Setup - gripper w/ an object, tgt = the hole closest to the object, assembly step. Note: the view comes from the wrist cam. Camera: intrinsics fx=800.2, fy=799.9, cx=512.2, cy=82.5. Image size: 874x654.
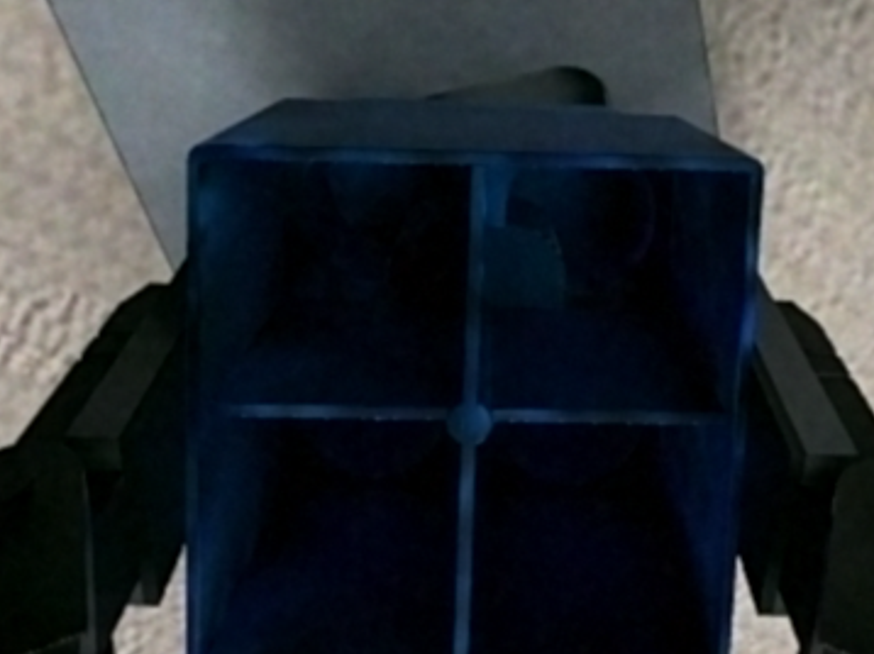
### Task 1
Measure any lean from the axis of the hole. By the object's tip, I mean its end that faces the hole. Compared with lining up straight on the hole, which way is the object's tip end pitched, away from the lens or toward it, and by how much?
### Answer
Away from the lens, 16°
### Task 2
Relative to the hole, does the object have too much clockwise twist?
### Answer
Yes.
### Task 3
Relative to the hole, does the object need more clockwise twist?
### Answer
No.
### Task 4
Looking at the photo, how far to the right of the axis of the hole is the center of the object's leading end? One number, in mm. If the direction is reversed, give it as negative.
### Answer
-0.2
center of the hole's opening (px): (479, 236)
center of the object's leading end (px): (477, 267)
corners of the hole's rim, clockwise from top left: (276, 129), (602, 55), (658, 331), (374, 390)
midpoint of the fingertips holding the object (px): (474, 314)
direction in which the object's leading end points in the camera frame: [-0.03, -0.09, 1.00]
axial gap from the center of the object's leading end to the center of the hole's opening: 10.0 mm
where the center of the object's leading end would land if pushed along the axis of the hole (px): (477, 237)
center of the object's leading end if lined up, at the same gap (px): (478, 266)
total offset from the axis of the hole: 0.3 mm
